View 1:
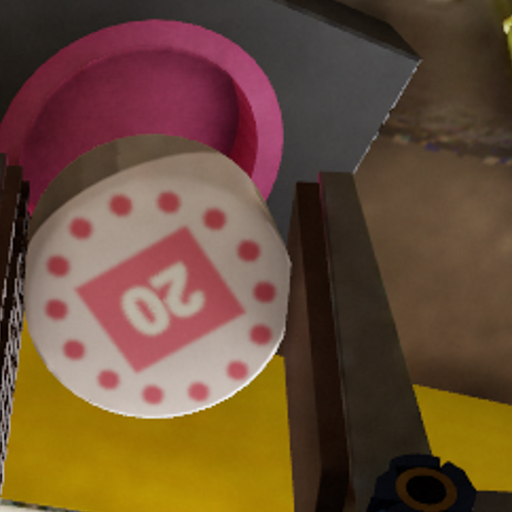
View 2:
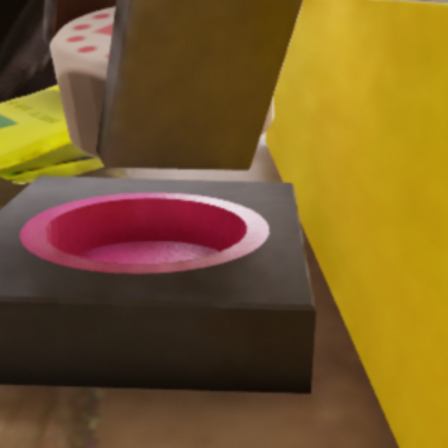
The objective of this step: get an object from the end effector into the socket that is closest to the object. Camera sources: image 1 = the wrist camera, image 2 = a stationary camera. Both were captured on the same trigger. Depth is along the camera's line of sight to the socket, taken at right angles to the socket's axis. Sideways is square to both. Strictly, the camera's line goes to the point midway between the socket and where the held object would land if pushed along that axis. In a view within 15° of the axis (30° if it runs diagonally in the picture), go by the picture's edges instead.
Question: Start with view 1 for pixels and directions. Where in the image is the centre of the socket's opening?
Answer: (140, 160)
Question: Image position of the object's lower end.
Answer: (150, 254)
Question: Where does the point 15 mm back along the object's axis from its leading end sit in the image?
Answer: (159, 298)
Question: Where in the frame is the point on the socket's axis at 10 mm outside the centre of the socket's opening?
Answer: (157, 193)
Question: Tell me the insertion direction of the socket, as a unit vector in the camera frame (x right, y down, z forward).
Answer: [-0.26, -0.52, 0.82]
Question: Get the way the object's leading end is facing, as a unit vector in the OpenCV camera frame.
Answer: [-0.09, -0.38, 0.92]
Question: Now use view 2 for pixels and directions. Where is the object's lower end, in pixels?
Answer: (171, 118)
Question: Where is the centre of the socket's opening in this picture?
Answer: (147, 226)
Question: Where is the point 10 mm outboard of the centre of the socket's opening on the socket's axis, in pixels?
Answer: (146, 173)
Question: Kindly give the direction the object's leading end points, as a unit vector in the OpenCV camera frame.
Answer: [0.05, 0.84, 0.54]
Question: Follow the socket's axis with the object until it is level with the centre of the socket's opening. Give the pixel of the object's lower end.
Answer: (173, 230)
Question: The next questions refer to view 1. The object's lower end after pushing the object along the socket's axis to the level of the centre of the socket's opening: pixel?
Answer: (115, 184)
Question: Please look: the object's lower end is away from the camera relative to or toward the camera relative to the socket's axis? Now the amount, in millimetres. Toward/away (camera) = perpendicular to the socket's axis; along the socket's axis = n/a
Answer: away, 2 mm
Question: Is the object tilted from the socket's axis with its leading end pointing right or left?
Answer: right
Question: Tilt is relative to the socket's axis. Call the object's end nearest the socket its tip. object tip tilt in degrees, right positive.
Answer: 5
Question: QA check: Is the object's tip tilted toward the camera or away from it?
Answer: The tip is tilted 13° away from the camera.
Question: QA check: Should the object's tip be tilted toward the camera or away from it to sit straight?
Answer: The tip should be tilted 13° toward the camera.
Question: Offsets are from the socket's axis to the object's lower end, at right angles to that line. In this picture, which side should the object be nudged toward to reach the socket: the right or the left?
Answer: It should be nudged toward the right.
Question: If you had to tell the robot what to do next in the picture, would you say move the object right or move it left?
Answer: I'd say move it right.
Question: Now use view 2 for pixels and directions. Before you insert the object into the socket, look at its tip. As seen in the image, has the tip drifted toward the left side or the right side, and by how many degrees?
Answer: The right side, 6 degrees
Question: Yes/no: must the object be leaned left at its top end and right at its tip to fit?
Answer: no
